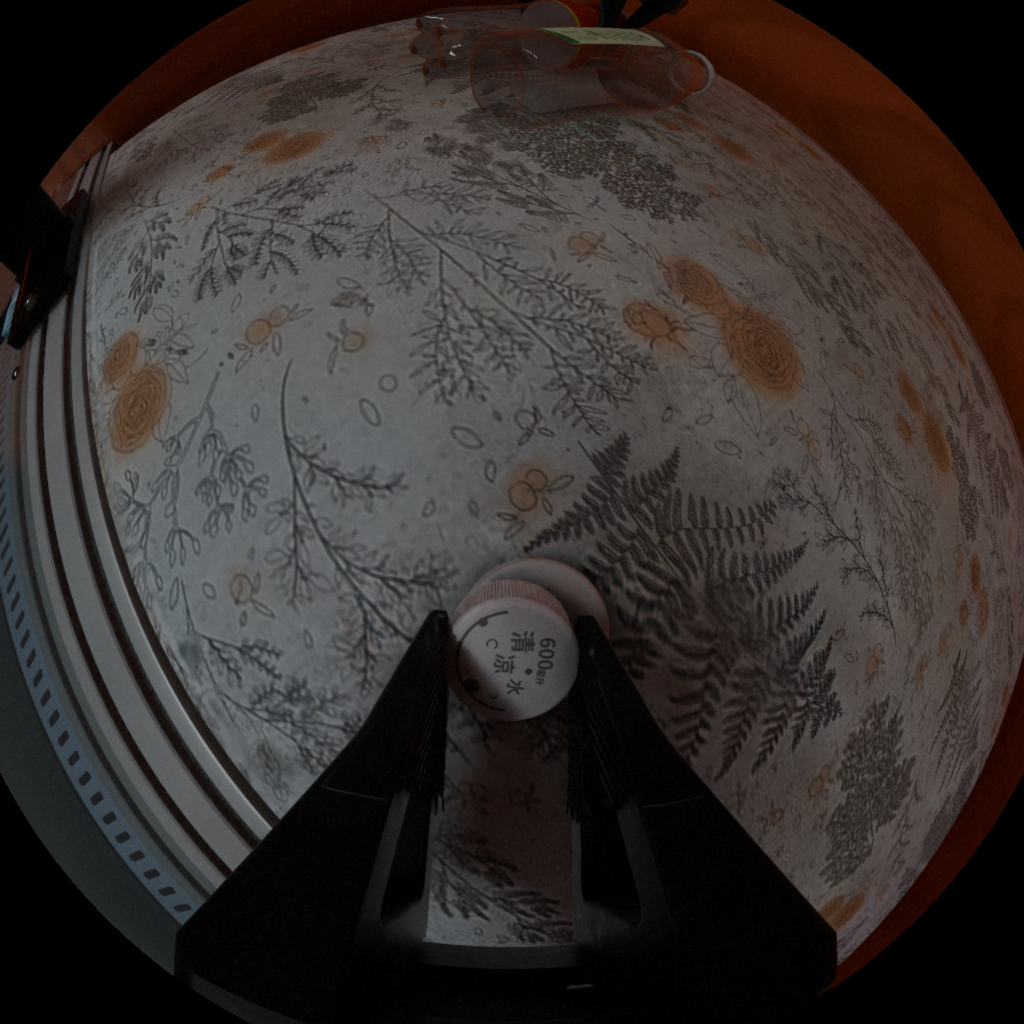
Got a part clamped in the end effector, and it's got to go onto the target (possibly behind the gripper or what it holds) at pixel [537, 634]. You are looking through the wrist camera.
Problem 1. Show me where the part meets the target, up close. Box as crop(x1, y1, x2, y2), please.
crop(290, 420, 690, 820)
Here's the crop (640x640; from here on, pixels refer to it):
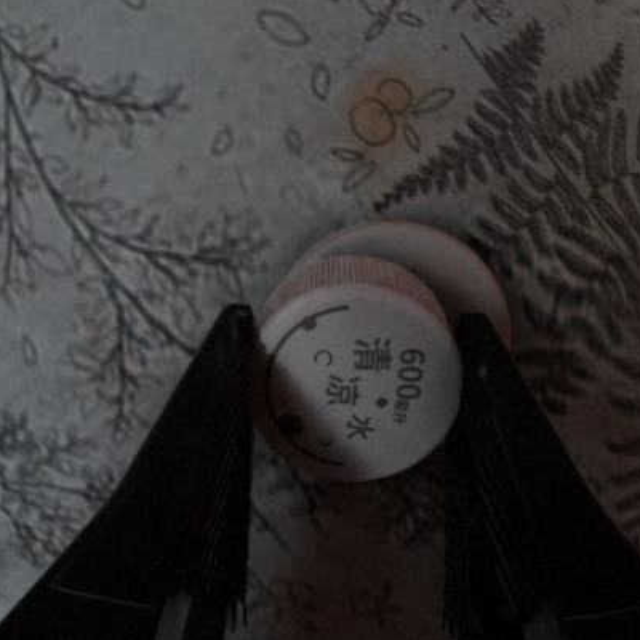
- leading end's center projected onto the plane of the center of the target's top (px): (349, 346)
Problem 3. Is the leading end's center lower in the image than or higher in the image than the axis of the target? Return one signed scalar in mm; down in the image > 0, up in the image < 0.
0.4
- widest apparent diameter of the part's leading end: 196 px
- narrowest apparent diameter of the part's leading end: 181 px
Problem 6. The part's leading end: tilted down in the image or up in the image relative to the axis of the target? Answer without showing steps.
up
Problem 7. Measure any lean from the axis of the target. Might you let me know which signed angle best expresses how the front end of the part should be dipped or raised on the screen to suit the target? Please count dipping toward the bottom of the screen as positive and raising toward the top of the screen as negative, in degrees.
+10.5°
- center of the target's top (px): (396, 342)
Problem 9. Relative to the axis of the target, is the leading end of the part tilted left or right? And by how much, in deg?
right, 3.8 degrees
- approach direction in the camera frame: [-0.09, 0.16, 0.98]
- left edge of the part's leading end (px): (253, 347)
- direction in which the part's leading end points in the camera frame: [-0.02, -0.02, 1.00]
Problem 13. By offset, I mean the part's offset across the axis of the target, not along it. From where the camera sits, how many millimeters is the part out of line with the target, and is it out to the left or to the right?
7.2 mm, to the left
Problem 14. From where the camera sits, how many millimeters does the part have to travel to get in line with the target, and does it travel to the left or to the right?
7.2 mm, to the right
